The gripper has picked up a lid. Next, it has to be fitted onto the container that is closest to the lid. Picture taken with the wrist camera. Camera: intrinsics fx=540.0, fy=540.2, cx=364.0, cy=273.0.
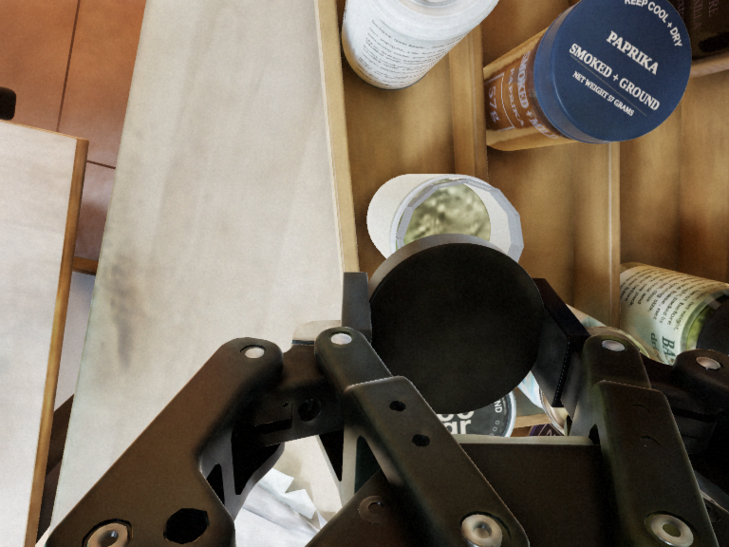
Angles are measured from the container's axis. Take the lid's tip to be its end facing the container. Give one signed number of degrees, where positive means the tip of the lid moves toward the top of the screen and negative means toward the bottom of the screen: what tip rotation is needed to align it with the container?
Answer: -6

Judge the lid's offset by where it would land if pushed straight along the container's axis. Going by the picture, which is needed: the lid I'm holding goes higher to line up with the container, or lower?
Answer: higher

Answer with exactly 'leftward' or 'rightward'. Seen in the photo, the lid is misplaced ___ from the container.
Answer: leftward

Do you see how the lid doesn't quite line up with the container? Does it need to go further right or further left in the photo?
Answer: It needs to go further right.

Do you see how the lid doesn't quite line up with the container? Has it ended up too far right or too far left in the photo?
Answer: It's ended up too far left.
